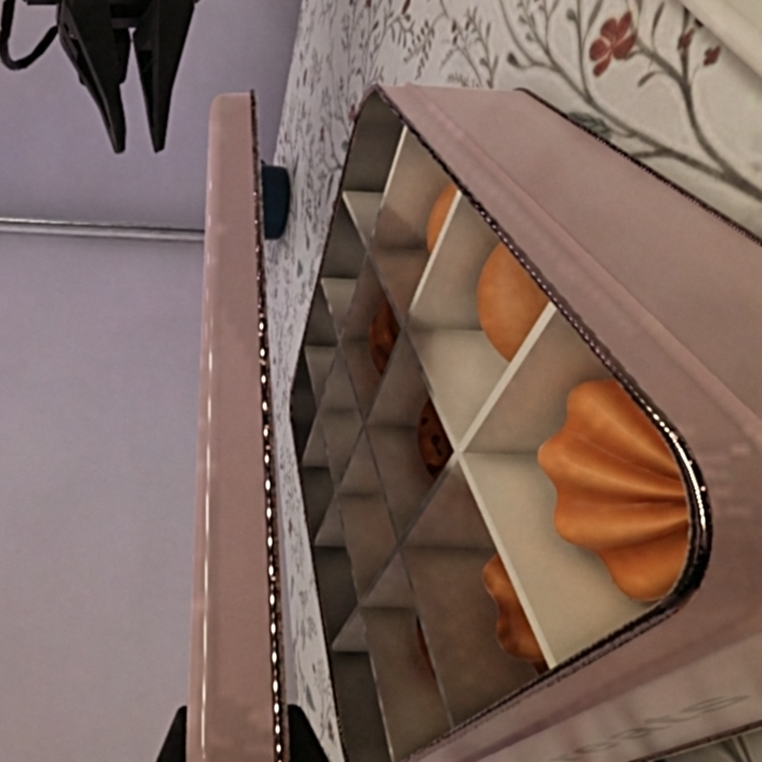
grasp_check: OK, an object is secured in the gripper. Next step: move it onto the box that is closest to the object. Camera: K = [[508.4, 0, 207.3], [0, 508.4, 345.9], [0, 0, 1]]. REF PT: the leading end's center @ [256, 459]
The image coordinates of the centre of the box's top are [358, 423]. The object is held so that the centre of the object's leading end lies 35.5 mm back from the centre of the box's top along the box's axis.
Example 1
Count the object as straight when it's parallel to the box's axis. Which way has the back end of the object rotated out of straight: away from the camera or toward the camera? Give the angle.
Away from the camera, 6°

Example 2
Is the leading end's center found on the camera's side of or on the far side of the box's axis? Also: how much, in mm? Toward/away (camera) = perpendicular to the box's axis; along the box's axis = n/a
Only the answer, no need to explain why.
Far side, 7 mm

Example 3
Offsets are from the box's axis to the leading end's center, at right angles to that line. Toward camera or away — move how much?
7 mm toward the camera.

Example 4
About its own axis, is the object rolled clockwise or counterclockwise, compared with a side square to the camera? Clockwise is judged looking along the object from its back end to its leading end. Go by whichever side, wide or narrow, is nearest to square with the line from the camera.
Counterclockwise

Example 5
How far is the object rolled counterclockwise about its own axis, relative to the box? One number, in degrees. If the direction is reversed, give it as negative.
-15

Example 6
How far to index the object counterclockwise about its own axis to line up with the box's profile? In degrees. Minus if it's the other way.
15

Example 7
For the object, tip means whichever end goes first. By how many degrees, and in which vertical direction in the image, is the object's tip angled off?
2° up

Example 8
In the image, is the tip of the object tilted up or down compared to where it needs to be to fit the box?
up
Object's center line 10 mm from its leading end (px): [228, 459]
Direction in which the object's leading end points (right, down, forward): [1.00, -0.01, -0.06]
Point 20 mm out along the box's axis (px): [303, 421]
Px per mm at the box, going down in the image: 2.8
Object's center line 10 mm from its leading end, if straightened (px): [228, 458]
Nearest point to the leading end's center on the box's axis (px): [259, 420]
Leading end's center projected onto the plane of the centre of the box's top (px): [352, 462]
